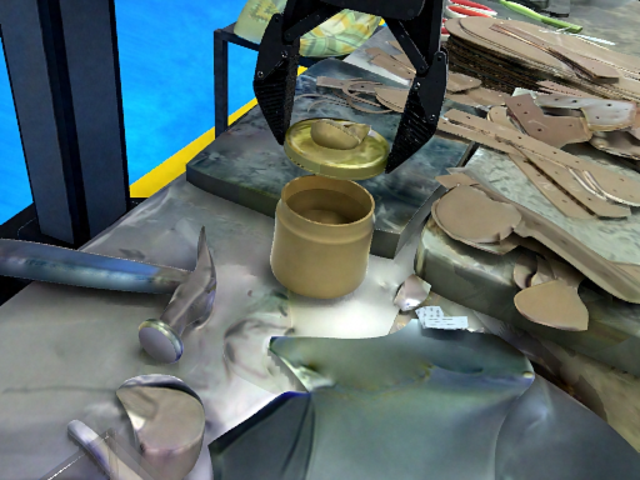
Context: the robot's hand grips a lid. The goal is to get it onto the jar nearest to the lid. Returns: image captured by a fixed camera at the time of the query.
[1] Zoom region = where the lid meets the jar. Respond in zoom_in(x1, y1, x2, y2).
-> zoom_in(250, 60, 450, 260)
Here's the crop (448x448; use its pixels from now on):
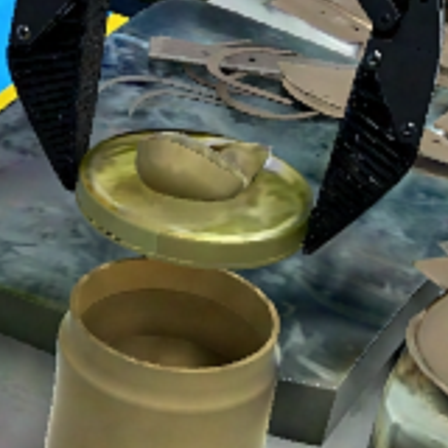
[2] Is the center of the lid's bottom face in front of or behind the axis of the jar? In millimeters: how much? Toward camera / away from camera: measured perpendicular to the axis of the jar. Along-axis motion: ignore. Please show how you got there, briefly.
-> Leading end at x=193, y=206, jar at x=175, y=309
Gap along the axis ≈ 44.0 mm
Pushed straight on, it lands at x=177, y=310
Its miss has a component of 0.3 px toward the viewer
Scale that way ≈ 1.46 px/mm
Offset = 0.3 / 1.46 = 0.2 mm
Answer: 0.2 mm in front
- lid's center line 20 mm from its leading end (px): x=202, y=155
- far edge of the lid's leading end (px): x=201, y=155
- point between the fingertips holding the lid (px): x=181, y=253
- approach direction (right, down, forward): [-0.12, 0.79, 0.60]
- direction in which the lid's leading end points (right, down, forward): [-0.14, 0.80, 0.59]
